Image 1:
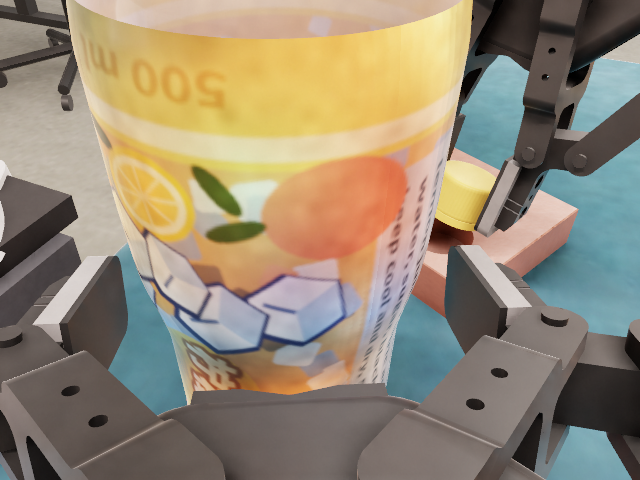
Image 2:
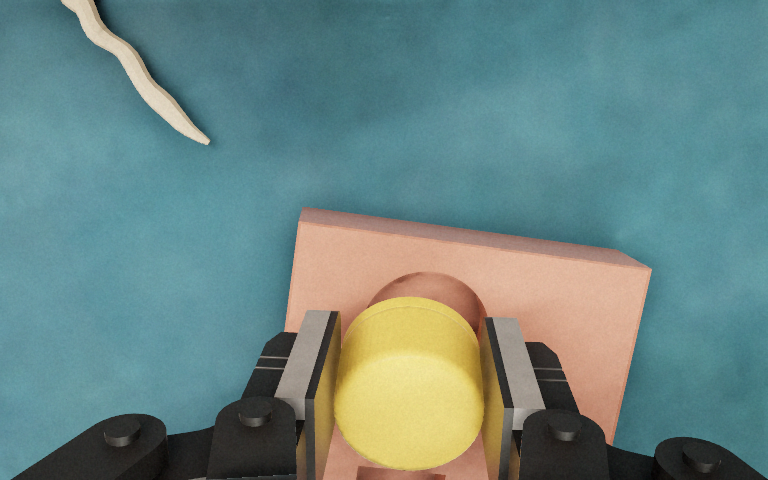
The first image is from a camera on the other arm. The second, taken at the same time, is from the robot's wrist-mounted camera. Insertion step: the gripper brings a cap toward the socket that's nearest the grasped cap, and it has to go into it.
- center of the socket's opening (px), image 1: (441, 233)
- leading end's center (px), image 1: (455, 212)
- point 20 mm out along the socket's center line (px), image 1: (447, 200)
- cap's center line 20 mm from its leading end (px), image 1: (472, 175)
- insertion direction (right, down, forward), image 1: [-0.02, 0.77, 0.64]
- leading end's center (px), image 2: (410, 356)
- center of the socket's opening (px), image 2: (425, 335)
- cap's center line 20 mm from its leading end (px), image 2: (408, 415)
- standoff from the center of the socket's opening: 15.6 mm
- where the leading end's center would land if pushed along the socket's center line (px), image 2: (403, 333)
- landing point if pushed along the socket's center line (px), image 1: (449, 238)
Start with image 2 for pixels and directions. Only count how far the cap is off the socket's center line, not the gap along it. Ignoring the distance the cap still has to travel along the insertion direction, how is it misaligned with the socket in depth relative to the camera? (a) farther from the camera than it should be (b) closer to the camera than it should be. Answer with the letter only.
b
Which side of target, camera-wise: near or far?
Near.
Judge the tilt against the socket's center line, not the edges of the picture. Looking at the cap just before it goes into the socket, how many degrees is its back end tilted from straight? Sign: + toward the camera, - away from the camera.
-11.6°
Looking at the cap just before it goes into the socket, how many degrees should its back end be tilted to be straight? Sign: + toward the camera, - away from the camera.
+11.6°
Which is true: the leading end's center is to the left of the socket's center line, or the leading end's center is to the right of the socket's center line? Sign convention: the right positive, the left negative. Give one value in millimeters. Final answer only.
-4.8
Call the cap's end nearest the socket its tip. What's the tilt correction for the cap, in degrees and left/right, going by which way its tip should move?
11.0° left
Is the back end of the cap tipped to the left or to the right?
left
